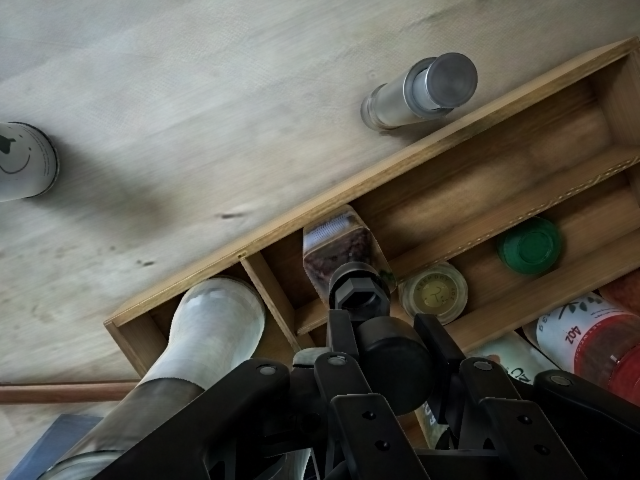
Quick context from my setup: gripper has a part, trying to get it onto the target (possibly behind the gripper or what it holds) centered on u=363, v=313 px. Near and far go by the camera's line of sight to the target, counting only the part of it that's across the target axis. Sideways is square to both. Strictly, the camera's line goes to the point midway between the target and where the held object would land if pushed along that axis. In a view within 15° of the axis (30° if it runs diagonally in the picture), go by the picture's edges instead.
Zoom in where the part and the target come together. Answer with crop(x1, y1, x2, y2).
crop(260, 220, 450, 410)
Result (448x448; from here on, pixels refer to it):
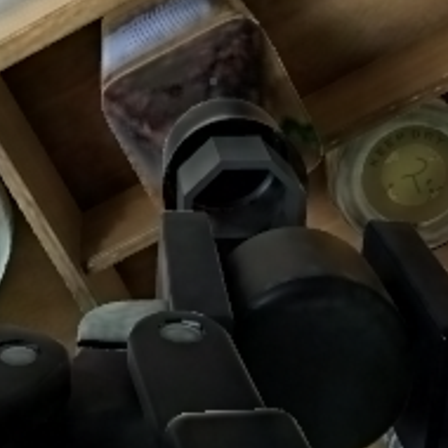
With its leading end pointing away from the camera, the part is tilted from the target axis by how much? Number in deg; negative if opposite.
-1
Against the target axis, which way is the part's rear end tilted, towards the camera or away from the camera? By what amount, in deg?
1 degree away
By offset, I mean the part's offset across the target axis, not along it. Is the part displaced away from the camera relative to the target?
Yes
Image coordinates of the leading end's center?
(291, 311)
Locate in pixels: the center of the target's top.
(245, 219)
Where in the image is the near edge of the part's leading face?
(262, 232)
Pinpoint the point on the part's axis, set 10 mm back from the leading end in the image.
(305, 344)
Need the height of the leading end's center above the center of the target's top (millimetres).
22.7
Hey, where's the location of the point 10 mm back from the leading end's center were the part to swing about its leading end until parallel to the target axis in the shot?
(304, 344)
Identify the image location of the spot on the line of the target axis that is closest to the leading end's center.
(265, 276)
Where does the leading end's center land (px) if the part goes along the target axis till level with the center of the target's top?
(268, 250)
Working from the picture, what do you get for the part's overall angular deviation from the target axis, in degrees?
1
